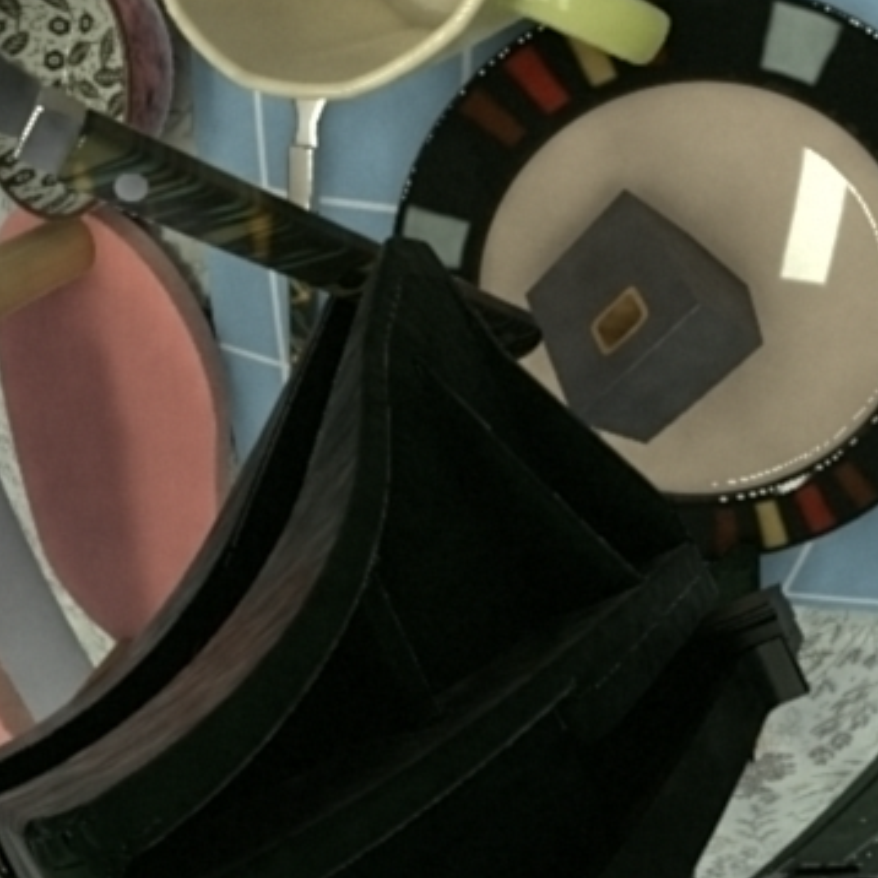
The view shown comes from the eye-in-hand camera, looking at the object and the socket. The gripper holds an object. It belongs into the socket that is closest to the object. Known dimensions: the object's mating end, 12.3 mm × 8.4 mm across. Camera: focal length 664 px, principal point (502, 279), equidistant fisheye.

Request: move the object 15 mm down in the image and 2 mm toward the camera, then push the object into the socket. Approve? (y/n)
No. That move goes the wrong way. Tilt the object's tail end 12 degrees away from the camera, pivoting on its leading end. Move the object 15 mm up in the image and 2 mm toward the camera. Then slide it straight in.
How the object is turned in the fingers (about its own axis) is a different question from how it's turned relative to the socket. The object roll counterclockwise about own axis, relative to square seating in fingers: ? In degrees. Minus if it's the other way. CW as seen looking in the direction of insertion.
8
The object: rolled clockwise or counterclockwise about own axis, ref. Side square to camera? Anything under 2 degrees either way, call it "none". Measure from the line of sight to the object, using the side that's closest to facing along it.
clockwise
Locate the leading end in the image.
(529, 340)
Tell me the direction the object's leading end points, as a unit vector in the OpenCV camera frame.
[0.62, 0.31, 0.72]
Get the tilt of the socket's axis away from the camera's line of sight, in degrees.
46 degrees
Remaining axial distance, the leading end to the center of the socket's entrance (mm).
24 mm
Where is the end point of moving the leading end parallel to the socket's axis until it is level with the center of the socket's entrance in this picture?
(591, 366)
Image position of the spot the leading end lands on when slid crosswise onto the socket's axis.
(558, 290)
